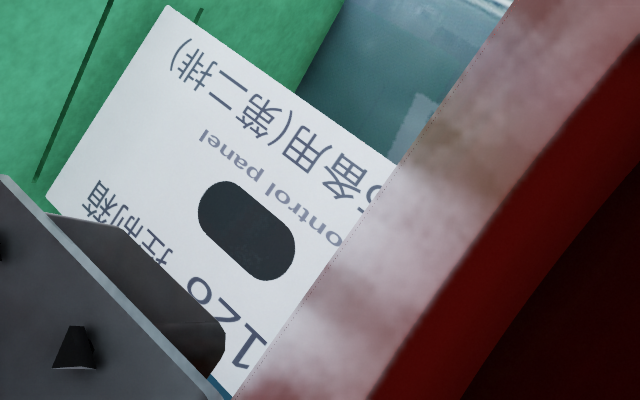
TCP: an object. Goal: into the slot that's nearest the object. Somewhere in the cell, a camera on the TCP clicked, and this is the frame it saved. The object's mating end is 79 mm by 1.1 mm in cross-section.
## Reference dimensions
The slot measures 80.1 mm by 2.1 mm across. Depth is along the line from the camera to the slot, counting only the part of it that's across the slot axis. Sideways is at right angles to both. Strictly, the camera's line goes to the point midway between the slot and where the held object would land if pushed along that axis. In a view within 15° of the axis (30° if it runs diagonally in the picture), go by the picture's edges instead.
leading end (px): (105, 102)
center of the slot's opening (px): (74, 86)
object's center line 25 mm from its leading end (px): (148, 140)
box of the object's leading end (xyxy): [45, 4, 167, 196]
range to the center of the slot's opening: 23.6 cm
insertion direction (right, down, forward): [-0.70, -0.58, 0.42]
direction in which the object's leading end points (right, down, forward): [-0.71, -0.56, 0.43]
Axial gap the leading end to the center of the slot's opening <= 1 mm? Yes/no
no
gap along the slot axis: 10 mm
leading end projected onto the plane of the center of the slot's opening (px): (89, 87)
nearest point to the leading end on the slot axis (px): (90, 101)
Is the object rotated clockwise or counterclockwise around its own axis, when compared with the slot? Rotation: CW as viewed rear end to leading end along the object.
clockwise
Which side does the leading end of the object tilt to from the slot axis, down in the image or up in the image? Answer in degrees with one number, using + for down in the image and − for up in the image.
1
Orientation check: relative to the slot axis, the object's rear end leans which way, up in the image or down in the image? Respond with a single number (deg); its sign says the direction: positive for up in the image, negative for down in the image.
1
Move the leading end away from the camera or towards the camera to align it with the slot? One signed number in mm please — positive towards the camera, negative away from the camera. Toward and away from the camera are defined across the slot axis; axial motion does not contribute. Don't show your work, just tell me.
5
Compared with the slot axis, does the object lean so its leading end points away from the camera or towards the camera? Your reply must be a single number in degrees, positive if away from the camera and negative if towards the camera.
1
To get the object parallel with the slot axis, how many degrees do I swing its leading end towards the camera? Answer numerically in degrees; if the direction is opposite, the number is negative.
1
